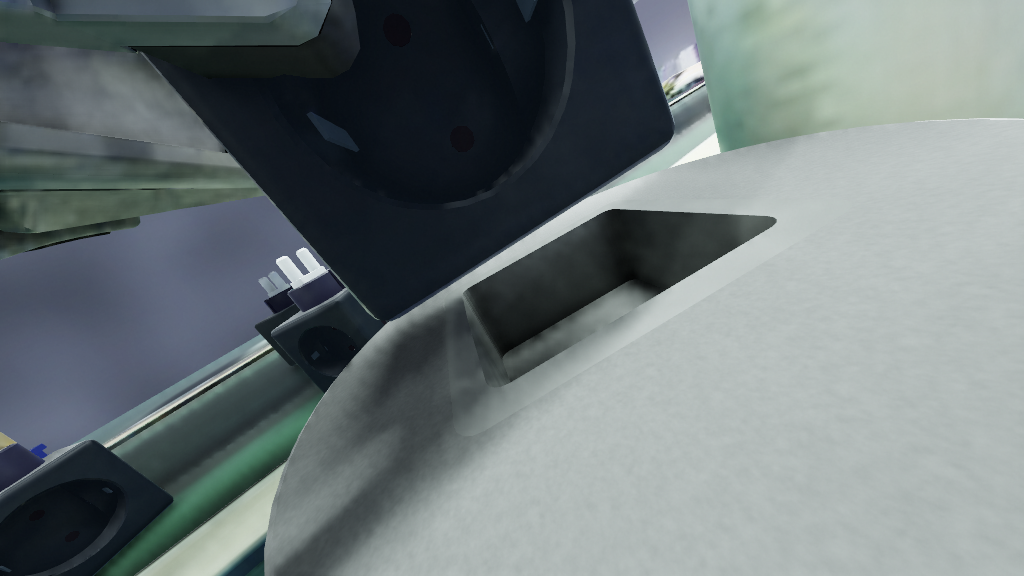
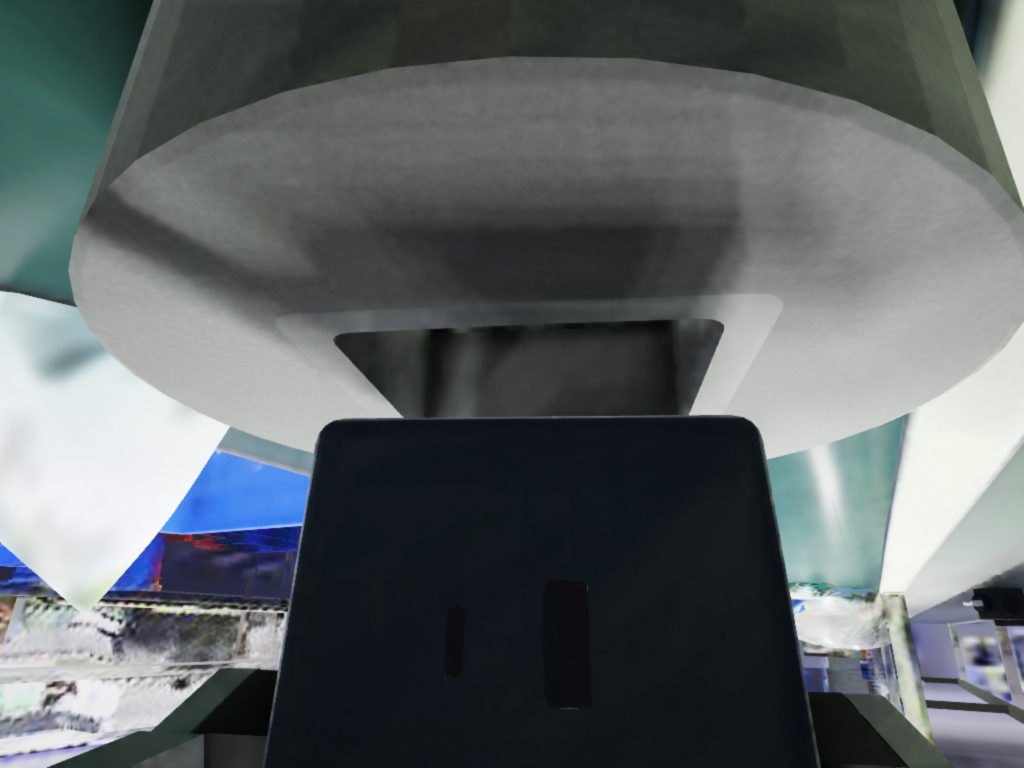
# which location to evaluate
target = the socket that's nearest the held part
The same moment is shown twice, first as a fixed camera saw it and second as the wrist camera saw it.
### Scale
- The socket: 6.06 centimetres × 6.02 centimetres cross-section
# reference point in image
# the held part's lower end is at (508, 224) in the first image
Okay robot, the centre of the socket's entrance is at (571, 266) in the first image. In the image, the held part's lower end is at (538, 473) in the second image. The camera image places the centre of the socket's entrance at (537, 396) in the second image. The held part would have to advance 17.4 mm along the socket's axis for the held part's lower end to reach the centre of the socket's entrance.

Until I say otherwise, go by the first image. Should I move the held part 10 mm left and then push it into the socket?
No. That move goes the wrong way. Swing the held part's back end 5 deg right, pivoting on its leading end. Roll it 4 deg counterclockwise, as seen from its back end. Shift the held part 10 mm right. Then push it straight in.
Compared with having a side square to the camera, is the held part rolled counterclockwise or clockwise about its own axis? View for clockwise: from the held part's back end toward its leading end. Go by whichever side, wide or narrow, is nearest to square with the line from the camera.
counterclockwise
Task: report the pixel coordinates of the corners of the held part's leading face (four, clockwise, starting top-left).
(425, 261), (567, 170), (680, 145), (389, 332)
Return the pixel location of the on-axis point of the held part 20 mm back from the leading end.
(461, 146)
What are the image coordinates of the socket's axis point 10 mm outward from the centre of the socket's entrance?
(555, 232)
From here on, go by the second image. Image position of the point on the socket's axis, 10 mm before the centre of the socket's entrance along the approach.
(537, 446)
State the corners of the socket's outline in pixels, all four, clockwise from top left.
(324, 332), (729, 316), (679, 438), (426, 442)
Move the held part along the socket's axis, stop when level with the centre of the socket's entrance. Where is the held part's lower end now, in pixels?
(539, 377)
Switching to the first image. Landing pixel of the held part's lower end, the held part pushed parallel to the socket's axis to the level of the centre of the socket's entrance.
(538, 283)
